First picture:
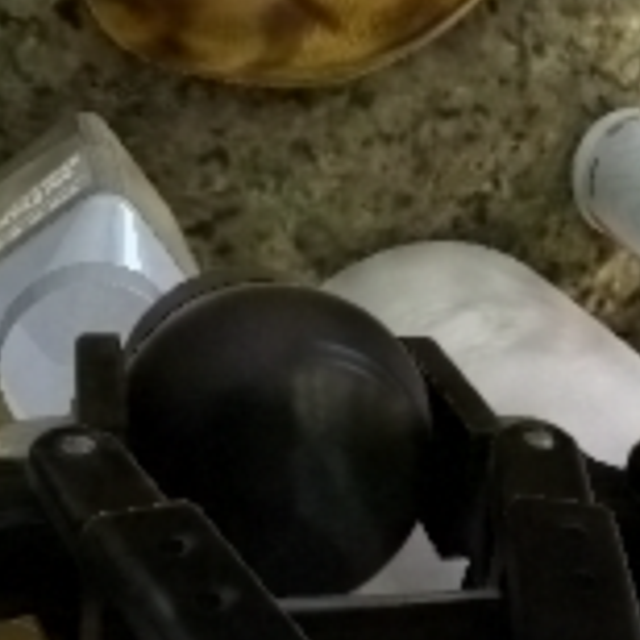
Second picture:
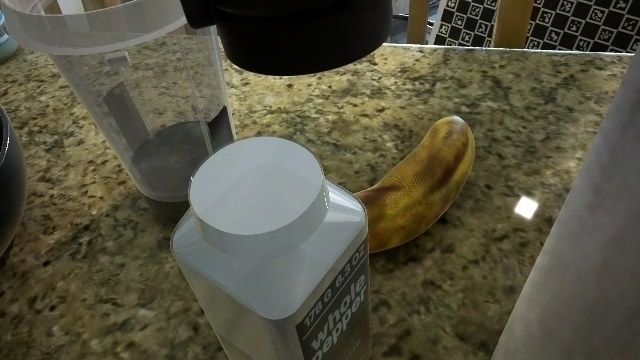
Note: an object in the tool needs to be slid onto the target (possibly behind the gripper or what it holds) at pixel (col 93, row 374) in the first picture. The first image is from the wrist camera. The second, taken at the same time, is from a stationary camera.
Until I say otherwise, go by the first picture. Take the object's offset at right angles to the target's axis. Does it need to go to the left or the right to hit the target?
left

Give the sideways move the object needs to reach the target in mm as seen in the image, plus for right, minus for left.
-27.3 mm

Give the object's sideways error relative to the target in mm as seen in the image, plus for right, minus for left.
+27.3 mm

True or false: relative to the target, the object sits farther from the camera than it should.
False

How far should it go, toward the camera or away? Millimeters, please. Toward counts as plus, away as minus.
-5.3 mm

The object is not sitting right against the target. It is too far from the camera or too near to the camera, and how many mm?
Too near to the camera, by 5.3 mm.

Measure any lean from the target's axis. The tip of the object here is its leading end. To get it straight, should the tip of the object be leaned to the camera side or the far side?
Lean it 6° to the camera side.

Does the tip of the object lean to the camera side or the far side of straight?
It leans to the far side, by 6°.

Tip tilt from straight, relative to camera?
6° away from the camera.
